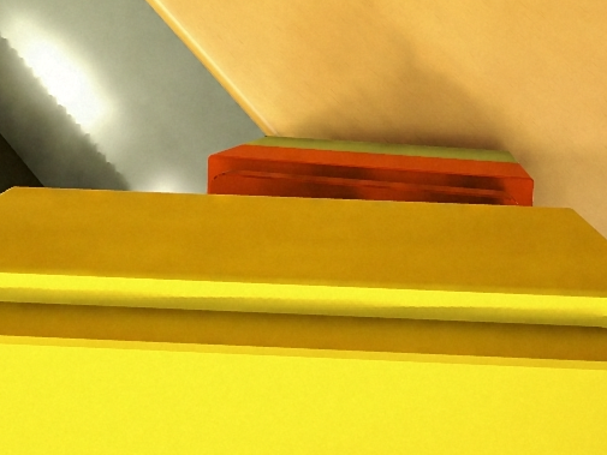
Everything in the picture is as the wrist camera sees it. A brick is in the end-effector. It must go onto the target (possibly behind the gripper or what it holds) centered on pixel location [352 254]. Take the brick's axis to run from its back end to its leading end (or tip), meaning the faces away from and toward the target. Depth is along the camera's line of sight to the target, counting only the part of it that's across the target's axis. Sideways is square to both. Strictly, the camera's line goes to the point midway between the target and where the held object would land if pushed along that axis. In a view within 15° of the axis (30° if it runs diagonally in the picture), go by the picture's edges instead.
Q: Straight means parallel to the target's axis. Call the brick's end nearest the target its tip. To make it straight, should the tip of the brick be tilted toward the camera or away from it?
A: The tip should be tilted 2° away from the camera.
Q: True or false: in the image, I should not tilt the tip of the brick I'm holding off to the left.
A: True
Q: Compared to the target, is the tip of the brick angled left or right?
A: Left.
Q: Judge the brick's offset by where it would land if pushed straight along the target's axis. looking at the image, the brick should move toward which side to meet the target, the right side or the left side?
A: the right side
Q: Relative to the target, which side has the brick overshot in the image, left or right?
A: Left
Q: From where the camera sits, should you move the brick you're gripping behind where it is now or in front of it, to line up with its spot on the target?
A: Behind
